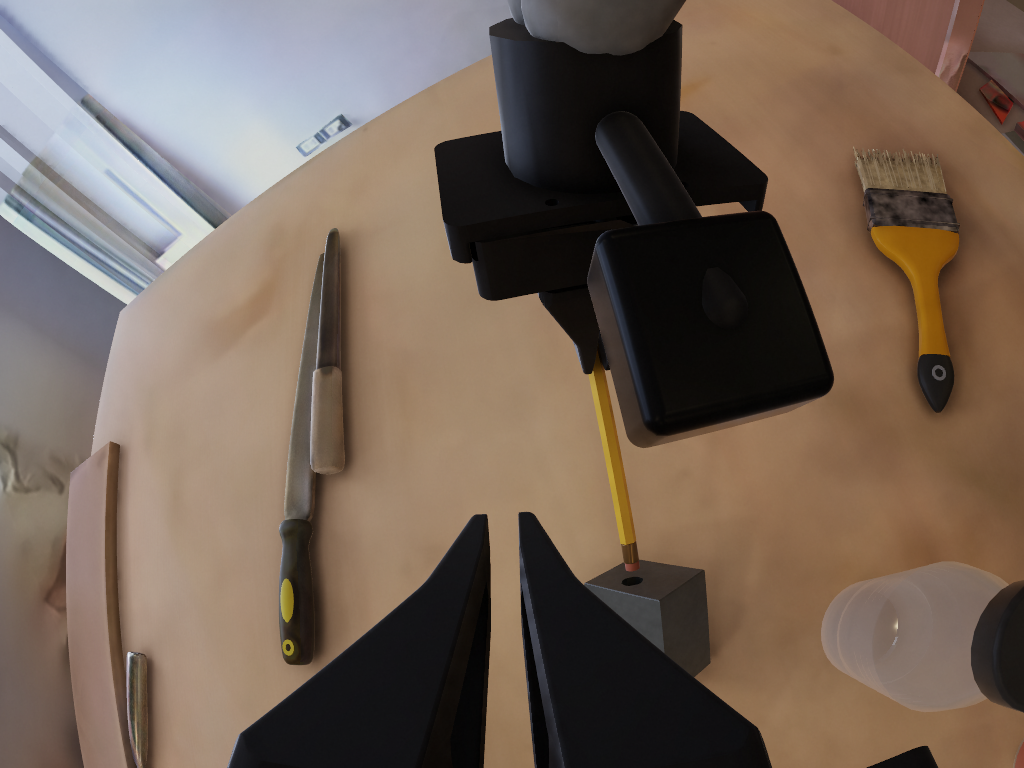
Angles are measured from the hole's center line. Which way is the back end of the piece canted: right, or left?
It's canted left.
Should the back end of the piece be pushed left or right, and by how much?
Right, 2°
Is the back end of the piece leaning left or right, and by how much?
Left, 2°
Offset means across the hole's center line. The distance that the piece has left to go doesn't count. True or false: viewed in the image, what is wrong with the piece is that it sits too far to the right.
True
